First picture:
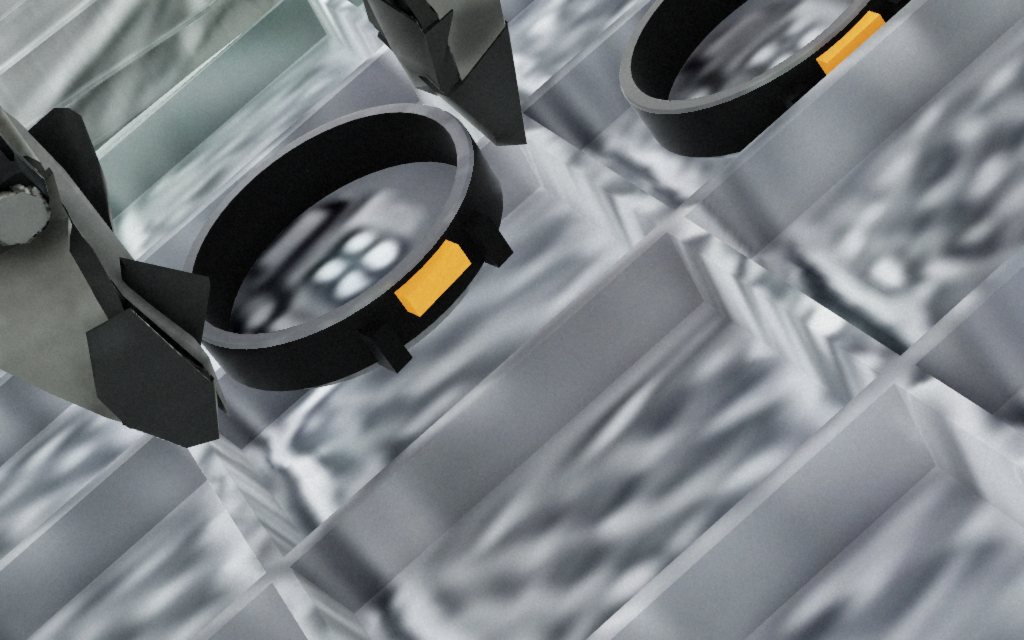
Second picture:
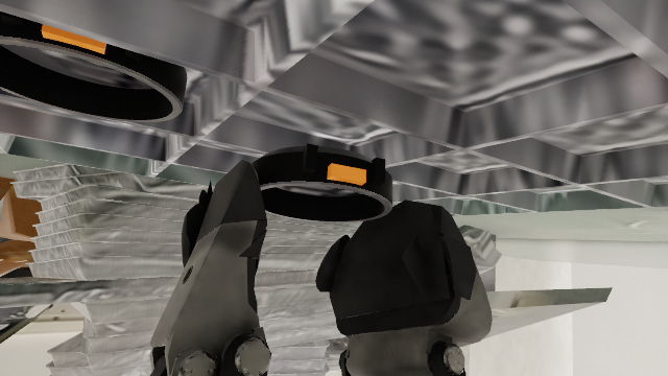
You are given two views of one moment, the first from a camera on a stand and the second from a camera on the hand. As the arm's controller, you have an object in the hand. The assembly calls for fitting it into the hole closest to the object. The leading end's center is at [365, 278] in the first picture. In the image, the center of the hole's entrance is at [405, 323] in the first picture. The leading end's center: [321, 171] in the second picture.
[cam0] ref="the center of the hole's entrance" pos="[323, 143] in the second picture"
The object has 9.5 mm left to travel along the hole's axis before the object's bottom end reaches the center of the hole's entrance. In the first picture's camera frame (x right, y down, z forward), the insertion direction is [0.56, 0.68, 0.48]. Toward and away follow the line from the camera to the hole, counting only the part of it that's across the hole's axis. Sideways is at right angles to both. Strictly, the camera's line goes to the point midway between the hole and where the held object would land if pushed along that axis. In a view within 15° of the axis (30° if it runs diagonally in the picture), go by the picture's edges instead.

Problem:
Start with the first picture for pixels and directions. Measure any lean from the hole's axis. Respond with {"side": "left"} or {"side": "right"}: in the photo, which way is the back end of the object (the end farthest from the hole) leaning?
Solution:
{"side": "right"}
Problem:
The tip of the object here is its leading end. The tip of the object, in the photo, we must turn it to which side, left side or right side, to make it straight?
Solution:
right
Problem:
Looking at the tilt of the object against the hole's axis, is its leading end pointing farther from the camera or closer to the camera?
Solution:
farther
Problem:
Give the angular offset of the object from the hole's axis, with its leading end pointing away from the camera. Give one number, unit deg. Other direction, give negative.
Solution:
+7
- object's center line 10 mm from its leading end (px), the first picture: [329, 229]
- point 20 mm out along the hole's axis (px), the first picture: [321, 226]
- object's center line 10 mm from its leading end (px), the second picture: [318, 200]
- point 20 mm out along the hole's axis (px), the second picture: [318, 202]
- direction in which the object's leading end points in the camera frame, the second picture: [0.06, -0.95, 0.30]
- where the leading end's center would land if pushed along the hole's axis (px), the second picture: [323, 143]
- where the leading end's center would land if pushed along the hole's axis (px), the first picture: [404, 323]
